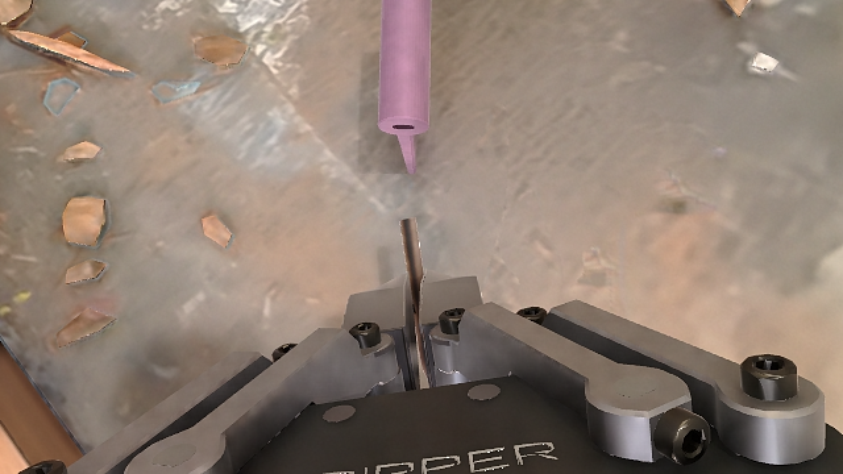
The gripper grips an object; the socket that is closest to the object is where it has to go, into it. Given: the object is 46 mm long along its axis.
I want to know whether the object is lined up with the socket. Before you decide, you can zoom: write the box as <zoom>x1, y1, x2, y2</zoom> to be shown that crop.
<zoom>240, 50, 500, 310</zoom>
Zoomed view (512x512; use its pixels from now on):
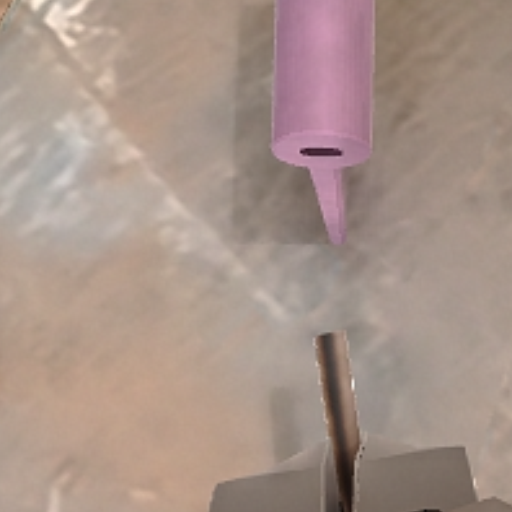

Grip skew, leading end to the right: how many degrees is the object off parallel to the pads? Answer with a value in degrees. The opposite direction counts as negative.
-1

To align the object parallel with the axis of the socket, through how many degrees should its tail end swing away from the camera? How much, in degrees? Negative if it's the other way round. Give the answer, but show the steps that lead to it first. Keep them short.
If it were straight, the object would be seen about 78° from end-on
It's seen about 77° from end-on
Its tail end leans 78 - 77 = 1° nearer to the camera, so its leading end points further from the camera
So: 1

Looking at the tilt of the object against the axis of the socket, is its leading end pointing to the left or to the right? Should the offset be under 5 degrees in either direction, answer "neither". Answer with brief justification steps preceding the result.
Leading end at [329, 333]
20 mm back along its center line: [351, 474]
If it were straight, that would be at [326, 476]
The difference has a component of 25.4 px to the right
At about 7.27 px/mm, that's 25.4 / 7.27 = 3.5 mm
Its tail end leans asin(3.5 / 20) = 10° that way, so its leading end points to the left
So: left
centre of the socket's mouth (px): [321, 152]
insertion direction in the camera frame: [0.02, -0.98, 0.18]
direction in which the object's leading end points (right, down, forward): [-0.16, -0.97, 0.20]
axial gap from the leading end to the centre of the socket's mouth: 26.4 mm
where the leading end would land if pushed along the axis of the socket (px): [333, 152]
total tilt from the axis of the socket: 10 degrees
